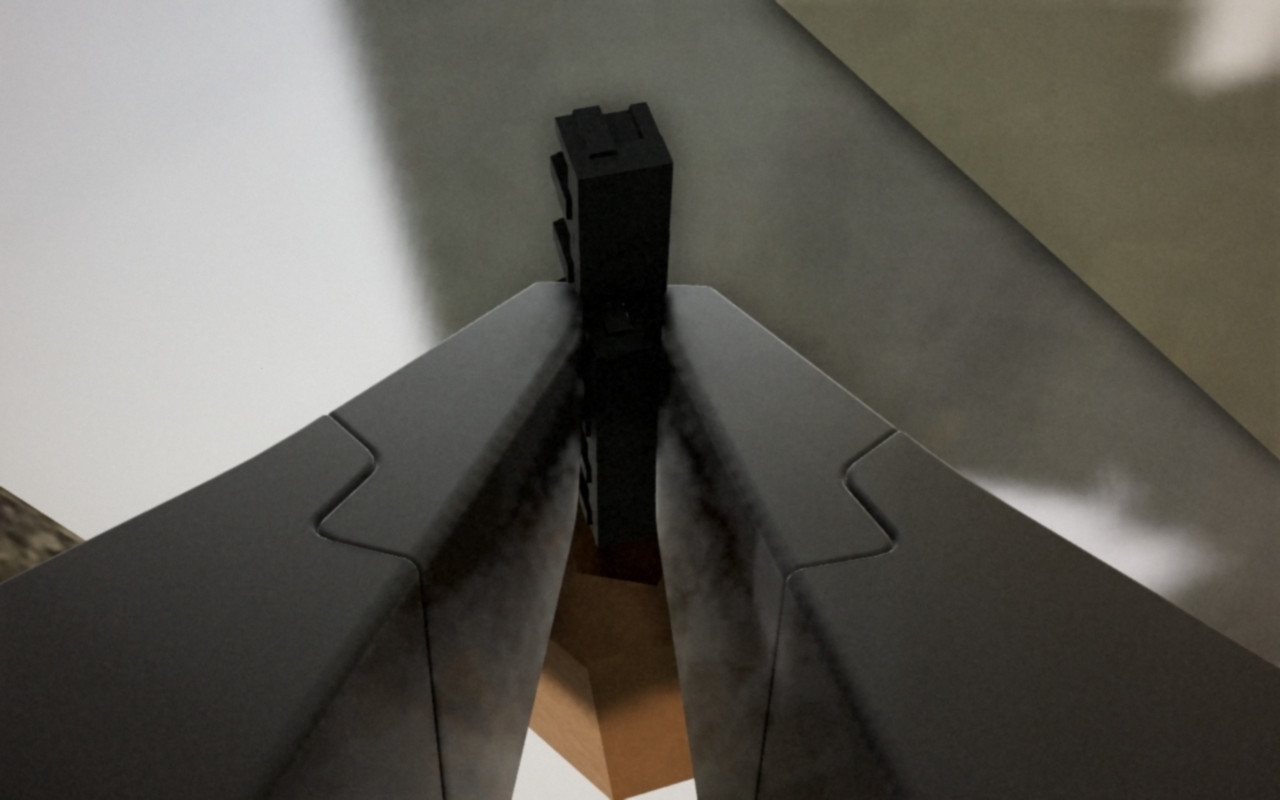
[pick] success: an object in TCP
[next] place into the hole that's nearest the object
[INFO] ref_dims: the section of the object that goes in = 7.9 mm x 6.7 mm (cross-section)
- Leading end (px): [624, 512]
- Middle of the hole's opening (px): [624, 544]
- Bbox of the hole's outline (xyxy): [567, 505, 680, 586]
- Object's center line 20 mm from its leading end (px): [627, 381]
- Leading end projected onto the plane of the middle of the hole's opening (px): [625, 524]
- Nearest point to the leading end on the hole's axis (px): [622, 533]
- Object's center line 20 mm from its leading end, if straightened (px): [603, 365]
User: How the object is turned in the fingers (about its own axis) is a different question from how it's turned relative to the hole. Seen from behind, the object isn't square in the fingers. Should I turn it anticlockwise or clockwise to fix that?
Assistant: clockwise
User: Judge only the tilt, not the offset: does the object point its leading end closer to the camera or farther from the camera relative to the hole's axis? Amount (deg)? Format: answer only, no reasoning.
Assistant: 6 deg farther
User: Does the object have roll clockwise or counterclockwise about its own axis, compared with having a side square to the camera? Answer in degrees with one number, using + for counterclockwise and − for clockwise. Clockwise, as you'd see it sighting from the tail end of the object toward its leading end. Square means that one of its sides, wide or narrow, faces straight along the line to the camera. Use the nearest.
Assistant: +17
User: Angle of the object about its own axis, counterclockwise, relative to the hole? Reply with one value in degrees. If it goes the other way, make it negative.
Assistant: +30
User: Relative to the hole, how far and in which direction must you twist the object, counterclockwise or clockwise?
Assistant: Twist it 30° clockwise.
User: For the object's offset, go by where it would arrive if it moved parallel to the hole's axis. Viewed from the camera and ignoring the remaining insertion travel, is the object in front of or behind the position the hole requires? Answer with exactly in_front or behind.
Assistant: behind
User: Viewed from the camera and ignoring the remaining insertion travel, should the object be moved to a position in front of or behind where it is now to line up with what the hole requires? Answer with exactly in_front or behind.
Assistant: in_front
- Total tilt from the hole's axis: 8 deg
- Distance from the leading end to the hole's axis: 2.4 mm
